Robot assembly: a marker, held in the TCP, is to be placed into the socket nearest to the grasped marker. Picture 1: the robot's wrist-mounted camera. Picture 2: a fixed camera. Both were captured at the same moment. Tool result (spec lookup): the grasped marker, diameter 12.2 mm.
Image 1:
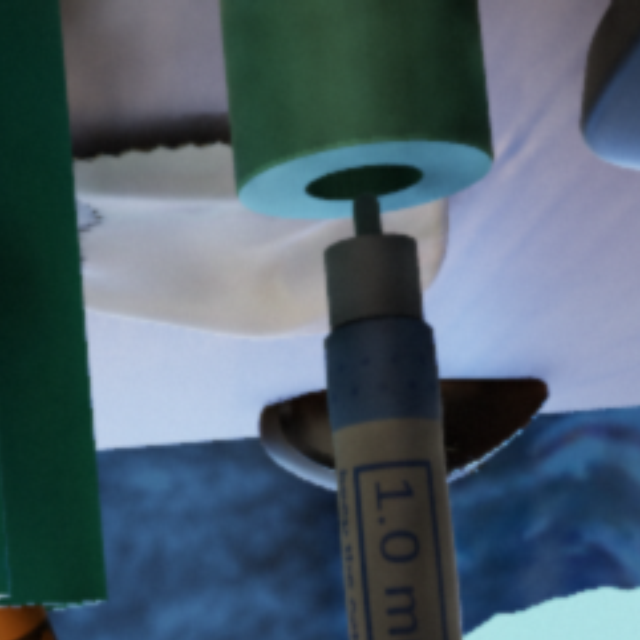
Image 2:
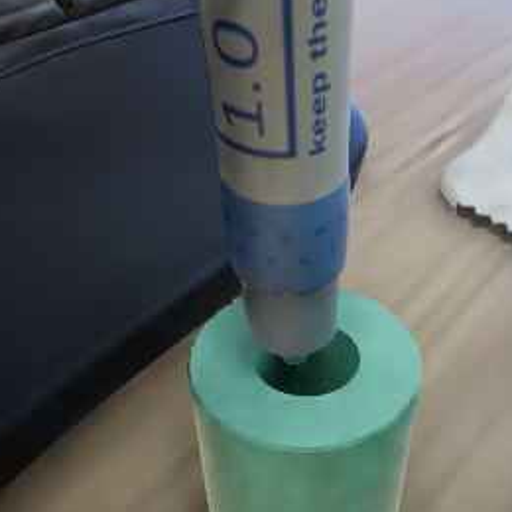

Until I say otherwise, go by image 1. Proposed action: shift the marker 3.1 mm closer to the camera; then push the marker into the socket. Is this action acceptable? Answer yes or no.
No. That move goes the wrong way. Tilt the marker's back end 4° farther from the camera, pivoting on its leading end. Shift the marker 3.1 mm farther from the camera. Then slide it straight in.
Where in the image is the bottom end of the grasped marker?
[364, 193]
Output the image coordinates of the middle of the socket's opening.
[363, 182]
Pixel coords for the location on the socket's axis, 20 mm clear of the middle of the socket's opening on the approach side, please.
[380, 355]
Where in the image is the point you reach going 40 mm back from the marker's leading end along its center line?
[396, 546]
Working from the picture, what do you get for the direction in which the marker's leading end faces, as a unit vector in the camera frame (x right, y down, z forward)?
[-0.06, -0.99, 0.14]
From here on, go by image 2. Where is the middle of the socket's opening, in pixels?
[306, 356]
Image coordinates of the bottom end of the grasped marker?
[294, 360]
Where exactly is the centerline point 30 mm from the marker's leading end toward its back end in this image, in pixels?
[284, 138]
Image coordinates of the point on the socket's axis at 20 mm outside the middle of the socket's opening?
[308, 222]
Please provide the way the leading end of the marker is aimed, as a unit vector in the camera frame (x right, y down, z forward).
[-0.05, 0.66, 0.75]
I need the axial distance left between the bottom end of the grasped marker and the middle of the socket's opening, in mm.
2.0 mm
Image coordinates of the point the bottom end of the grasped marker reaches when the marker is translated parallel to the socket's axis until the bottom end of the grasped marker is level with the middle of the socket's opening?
[294, 372]
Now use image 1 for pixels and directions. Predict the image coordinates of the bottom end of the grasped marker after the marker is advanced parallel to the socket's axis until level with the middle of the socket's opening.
[363, 175]
